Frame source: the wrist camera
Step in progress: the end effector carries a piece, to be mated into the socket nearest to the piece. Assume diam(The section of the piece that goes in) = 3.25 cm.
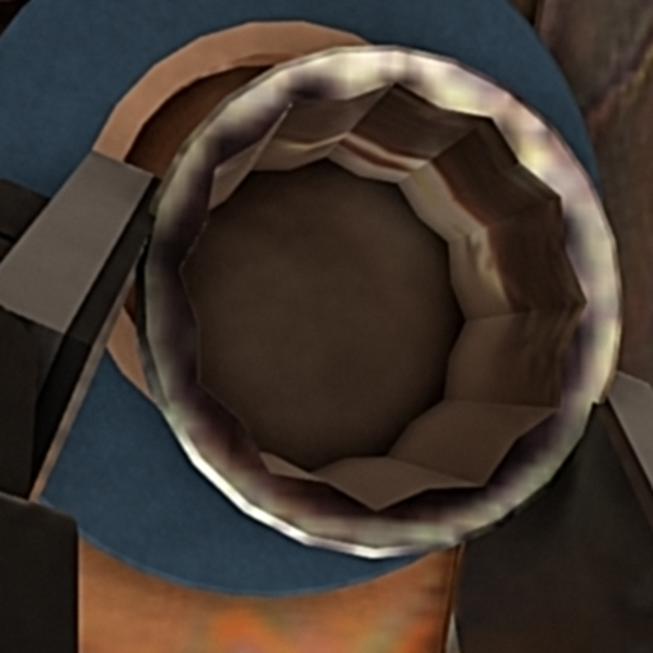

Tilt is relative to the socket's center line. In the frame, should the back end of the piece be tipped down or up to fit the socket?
down
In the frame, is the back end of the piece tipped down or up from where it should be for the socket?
up
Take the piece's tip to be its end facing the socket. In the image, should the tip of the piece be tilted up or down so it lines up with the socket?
up
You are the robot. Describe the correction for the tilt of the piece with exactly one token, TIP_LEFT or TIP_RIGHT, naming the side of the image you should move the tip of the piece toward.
TIP_LEFT
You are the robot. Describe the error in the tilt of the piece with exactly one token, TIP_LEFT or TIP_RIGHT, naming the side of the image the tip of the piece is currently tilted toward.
TIP_RIGHT
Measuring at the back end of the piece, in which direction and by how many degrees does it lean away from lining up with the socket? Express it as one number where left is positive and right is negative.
+3°
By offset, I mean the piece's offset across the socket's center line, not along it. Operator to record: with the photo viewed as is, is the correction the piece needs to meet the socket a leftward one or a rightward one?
Leftward
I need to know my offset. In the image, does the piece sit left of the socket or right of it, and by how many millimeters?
Right of it, 1.0 mm
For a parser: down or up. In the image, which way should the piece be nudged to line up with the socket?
up
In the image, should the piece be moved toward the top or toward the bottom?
Top
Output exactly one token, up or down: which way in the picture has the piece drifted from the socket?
down
